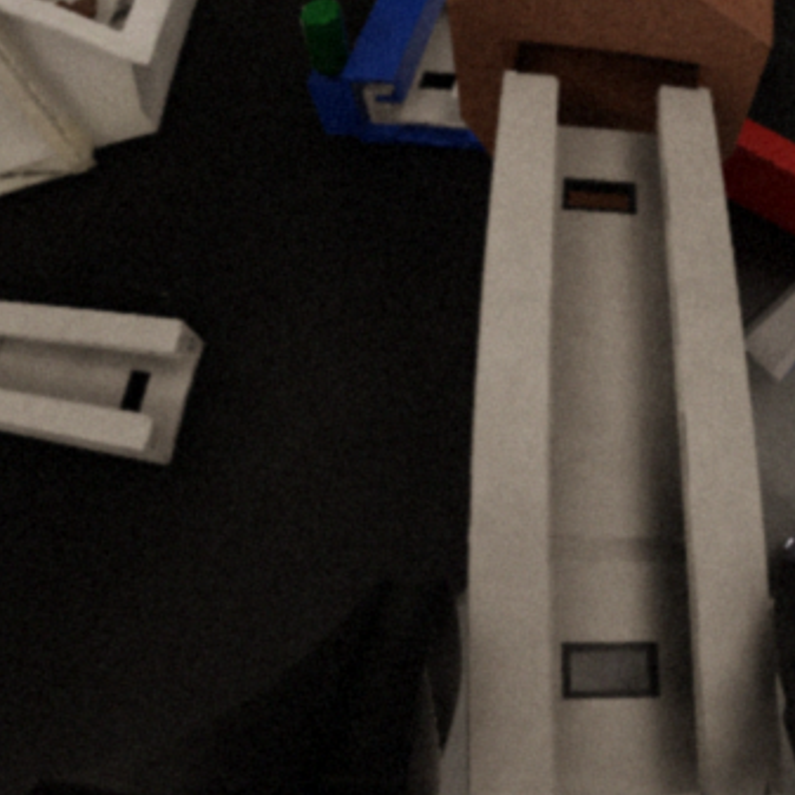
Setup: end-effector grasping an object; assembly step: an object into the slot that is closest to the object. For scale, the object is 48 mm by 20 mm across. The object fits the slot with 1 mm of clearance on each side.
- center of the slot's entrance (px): [601, 80]
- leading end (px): [602, 107]
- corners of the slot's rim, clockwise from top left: [500, 38], [709, 65], [694, 123], [503, 98]
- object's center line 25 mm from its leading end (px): [603, 181]
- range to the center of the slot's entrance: 19.3 cm
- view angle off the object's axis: 41.9°
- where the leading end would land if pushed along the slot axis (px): [607, 80]
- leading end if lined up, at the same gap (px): [596, 107]
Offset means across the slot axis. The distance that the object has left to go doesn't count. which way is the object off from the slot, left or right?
right
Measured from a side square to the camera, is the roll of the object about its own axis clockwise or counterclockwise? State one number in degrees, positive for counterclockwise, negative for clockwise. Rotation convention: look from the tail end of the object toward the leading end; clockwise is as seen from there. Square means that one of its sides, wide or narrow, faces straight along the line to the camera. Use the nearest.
-8.3
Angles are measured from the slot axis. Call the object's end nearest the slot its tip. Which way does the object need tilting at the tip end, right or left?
Right
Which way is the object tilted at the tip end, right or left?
Left
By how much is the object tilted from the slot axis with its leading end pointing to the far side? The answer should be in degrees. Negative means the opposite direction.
7.0
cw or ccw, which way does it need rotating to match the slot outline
ccw
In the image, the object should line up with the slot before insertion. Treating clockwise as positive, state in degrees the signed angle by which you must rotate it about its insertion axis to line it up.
-3.4°
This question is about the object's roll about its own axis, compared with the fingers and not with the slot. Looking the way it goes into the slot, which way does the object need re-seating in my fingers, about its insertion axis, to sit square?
Counterclockwise
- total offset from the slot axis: 2 mm
